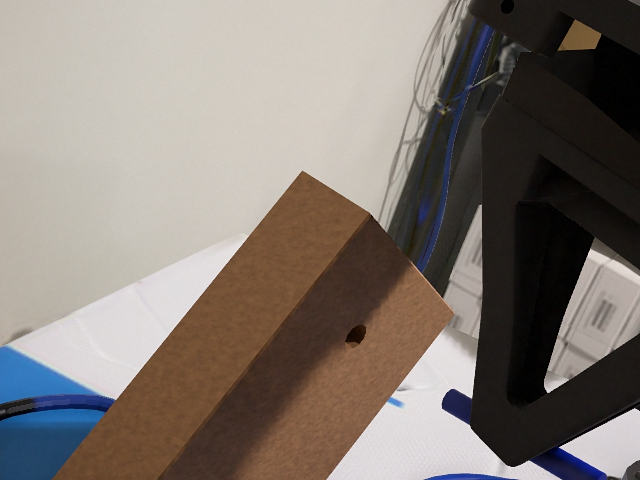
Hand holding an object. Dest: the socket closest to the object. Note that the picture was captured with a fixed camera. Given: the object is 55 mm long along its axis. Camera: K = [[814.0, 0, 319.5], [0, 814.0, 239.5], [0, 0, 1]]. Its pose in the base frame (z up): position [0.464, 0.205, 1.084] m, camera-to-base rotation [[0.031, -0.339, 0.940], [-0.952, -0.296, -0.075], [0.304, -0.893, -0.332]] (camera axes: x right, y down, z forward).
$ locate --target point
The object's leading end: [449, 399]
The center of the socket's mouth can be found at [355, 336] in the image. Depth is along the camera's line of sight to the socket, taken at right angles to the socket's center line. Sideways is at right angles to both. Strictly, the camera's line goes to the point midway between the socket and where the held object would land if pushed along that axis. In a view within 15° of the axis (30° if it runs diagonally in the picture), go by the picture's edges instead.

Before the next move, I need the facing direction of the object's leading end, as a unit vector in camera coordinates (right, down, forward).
[-0.68, -0.32, 0.66]
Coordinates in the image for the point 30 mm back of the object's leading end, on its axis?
[551, 458]
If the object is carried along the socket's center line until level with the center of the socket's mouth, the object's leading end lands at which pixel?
[360, 331]
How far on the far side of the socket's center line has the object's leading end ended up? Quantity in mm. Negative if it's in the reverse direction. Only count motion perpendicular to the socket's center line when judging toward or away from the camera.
0.1
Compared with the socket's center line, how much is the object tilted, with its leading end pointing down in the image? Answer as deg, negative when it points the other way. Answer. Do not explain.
7
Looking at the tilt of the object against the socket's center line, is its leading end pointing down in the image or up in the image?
down
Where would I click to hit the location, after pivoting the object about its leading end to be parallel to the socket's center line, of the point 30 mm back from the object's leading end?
[545, 473]
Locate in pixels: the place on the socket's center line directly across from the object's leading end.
[444, 405]
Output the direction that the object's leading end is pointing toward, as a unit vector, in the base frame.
[0.71, 0.69, -0.14]
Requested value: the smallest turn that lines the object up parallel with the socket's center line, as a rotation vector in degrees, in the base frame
[6, -6, 0]
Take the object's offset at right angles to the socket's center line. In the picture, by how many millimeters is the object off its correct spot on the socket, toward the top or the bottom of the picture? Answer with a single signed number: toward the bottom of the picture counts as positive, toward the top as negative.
-2.0 mm
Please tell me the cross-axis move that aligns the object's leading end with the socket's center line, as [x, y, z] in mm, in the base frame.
[-0.8, 0.8, -1.7]
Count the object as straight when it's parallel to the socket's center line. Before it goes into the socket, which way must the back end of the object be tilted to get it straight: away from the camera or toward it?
The back end must be tilted 4° away from the camera.
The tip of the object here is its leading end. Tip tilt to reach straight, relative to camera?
4° toward the camera.
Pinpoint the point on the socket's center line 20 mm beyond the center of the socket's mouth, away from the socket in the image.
[406, 376]
